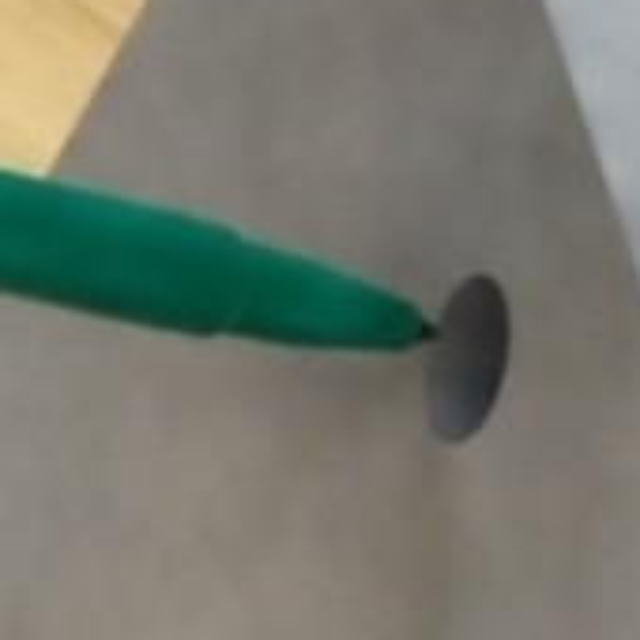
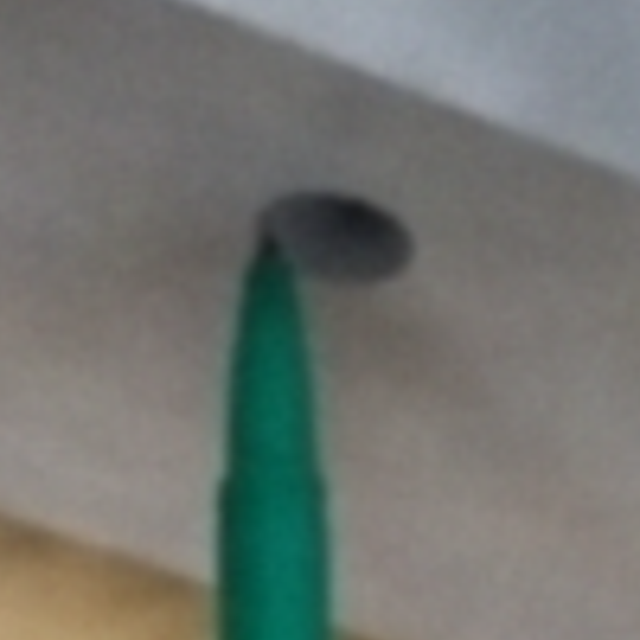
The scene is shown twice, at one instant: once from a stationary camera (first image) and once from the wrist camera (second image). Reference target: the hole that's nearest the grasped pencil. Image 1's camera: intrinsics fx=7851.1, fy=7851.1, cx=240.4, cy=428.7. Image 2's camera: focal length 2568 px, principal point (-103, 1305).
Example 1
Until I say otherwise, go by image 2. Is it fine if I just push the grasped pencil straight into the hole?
Not yet. Swing the grasped pencil's rear end 13° to the left and 7° away from the viewer, pivoting on its leading end. Shift the grasped pencil 4.9 mm to the right. Then guide it straight in.
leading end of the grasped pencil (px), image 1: (438, 335)
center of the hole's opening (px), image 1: (466, 360)
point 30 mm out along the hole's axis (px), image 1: (86, 281)
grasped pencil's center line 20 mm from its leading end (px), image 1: (227, 285)
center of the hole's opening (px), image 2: (333, 239)
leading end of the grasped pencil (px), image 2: (268, 232)
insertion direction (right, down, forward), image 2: [0.24, -0.97, 0.10]
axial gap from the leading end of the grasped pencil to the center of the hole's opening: 0.2 mm
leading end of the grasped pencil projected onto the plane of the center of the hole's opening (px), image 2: (268, 230)
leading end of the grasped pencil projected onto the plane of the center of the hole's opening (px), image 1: (440, 335)
